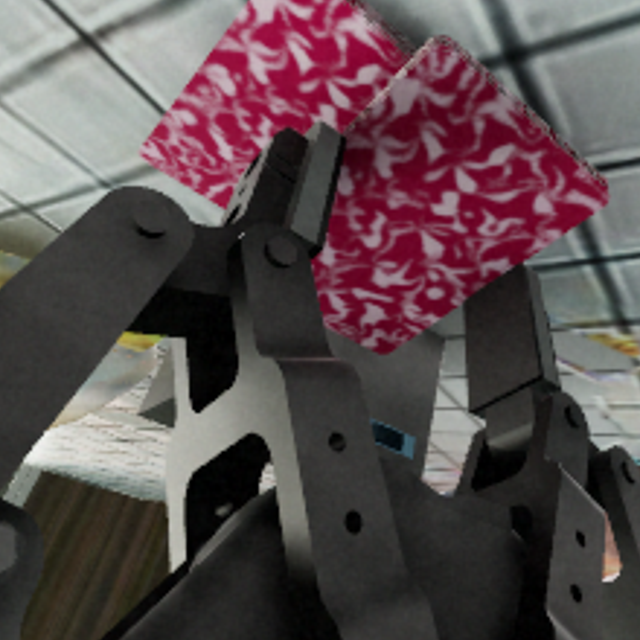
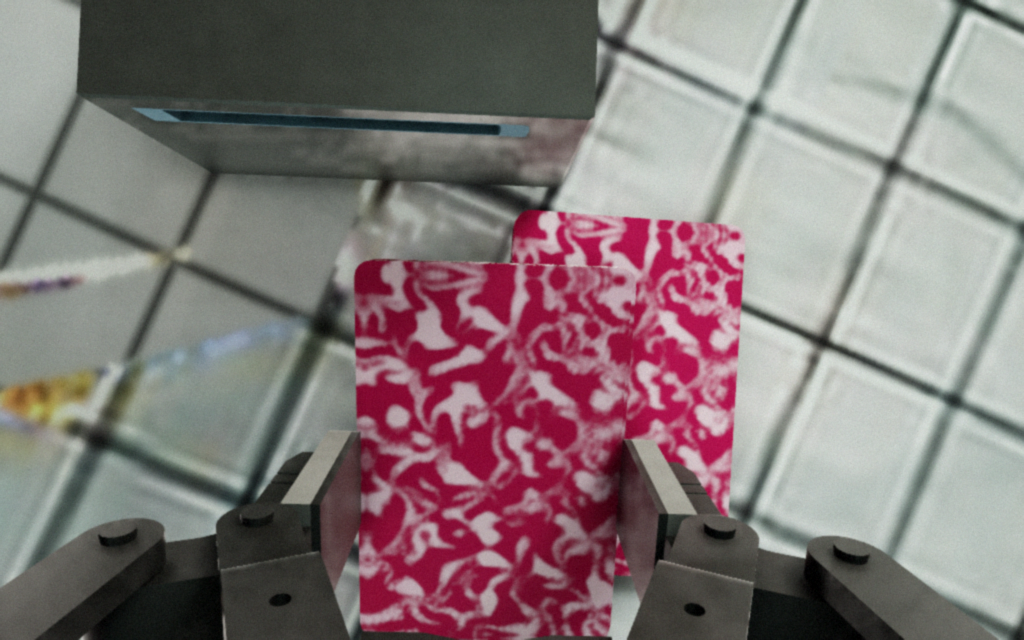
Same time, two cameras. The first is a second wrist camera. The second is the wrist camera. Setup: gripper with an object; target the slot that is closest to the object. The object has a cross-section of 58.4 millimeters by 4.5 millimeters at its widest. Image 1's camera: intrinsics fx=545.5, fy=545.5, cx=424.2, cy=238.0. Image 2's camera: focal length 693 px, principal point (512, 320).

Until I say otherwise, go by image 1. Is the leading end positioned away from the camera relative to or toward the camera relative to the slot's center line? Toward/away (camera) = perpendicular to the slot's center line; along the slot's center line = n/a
Toward

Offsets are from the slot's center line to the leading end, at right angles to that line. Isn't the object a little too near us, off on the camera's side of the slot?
Yes

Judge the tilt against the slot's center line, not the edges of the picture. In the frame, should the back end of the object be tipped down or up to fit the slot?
down

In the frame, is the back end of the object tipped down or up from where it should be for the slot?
up

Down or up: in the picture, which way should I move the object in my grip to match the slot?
down

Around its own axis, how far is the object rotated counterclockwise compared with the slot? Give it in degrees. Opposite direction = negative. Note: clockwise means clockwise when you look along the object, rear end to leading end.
0

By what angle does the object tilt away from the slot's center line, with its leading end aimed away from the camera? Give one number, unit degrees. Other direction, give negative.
-9

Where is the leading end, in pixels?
(308, 312)

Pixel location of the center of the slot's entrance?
(335, 414)

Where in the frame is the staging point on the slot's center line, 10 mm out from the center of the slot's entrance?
(352, 409)

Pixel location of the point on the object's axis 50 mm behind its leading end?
(419, 219)

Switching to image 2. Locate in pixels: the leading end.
(497, 261)

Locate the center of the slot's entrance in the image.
(336, 122)

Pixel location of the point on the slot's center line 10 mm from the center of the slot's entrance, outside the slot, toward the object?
(334, 177)

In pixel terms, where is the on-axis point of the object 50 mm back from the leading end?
(490, 484)

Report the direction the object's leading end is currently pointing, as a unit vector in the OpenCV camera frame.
[0.04, -0.98, -0.22]

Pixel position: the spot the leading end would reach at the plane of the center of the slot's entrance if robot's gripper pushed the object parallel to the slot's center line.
(501, 154)

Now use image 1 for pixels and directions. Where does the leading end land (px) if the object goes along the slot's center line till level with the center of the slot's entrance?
(273, 331)

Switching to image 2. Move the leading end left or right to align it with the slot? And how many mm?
Left, 32 mm

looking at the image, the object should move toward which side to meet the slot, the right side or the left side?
the left side
